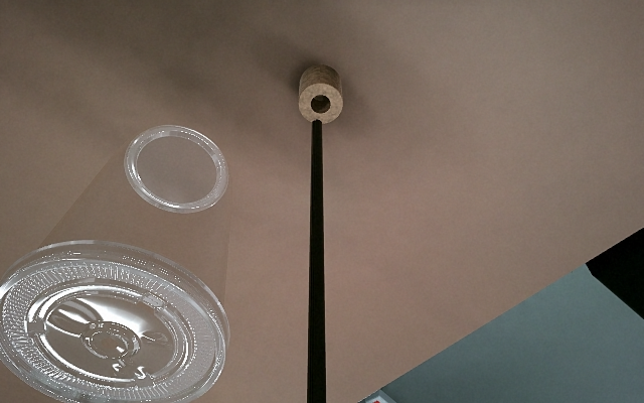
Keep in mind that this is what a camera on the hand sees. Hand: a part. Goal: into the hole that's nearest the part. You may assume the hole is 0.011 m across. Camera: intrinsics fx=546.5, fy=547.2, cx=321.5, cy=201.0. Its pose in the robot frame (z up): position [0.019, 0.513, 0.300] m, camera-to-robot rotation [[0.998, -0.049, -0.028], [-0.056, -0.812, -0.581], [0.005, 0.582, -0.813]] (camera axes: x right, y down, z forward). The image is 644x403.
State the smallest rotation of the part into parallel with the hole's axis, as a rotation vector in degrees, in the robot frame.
[-2, 0, 0]
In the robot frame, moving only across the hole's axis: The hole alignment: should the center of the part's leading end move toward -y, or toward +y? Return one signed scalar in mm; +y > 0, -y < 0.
+4
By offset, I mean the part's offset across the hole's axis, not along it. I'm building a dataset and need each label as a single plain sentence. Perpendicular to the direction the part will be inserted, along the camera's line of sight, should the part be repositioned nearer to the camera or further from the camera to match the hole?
It should be repositioned nearer to the camera.
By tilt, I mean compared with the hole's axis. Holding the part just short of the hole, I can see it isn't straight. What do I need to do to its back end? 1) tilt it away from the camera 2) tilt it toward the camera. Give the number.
2
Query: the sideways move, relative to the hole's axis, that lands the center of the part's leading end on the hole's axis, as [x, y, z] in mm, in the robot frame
[2.3, 4.0, 0.0]
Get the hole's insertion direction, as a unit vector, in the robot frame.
[0.00, 0.00, -1.00]
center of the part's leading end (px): x=316, y=124
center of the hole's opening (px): x=320, y=104
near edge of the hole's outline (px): x=320, y=94
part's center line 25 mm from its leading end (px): x=316, y=149
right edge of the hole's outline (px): x=330, y=104
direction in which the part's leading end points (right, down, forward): [-0.01, -0.61, 0.79]
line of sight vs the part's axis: 30°
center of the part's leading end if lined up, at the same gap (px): x=320, y=117
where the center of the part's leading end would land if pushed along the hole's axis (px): x=316, y=111
